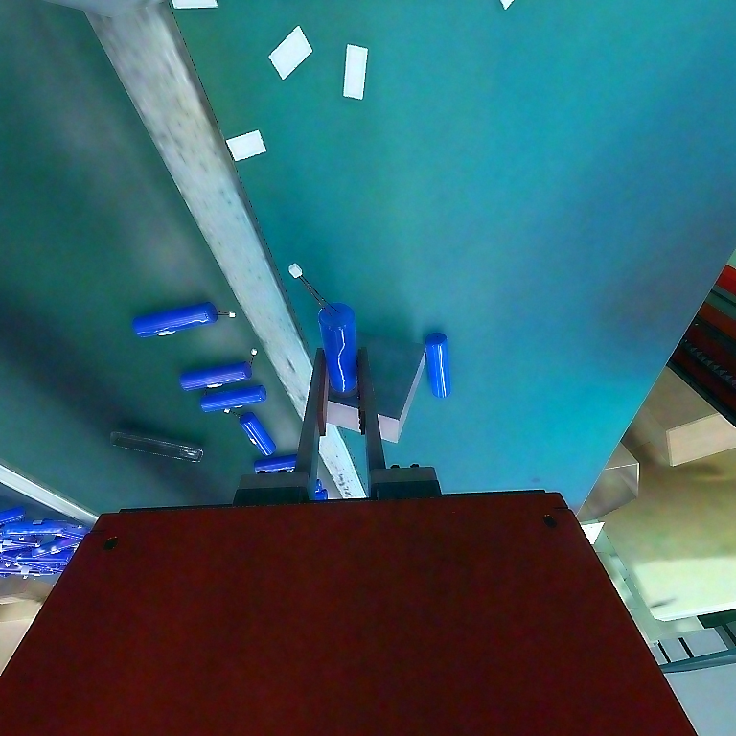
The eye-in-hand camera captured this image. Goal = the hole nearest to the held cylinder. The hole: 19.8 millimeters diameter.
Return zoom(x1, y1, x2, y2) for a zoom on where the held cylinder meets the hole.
zoom(280, 290, 420, 430)
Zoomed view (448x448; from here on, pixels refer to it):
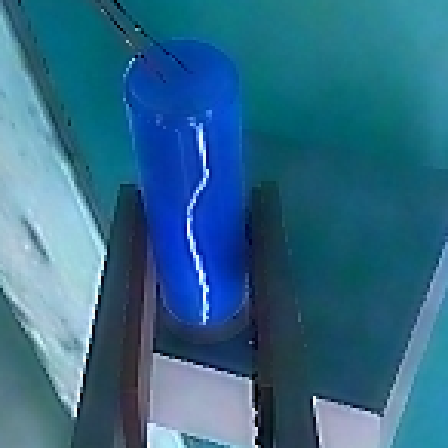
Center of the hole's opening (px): (208, 308)
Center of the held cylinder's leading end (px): (204, 290)
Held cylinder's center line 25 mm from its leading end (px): (196, 225)
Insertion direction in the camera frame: [0.02, 0.74, 0.68]
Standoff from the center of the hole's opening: 5.1 mm
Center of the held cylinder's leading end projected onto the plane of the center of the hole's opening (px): (206, 307)
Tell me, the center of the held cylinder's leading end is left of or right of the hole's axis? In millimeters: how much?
0.4 mm left
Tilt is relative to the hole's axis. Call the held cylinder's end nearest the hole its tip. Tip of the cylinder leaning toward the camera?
No
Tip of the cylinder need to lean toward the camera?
Yes
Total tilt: 16 degrees
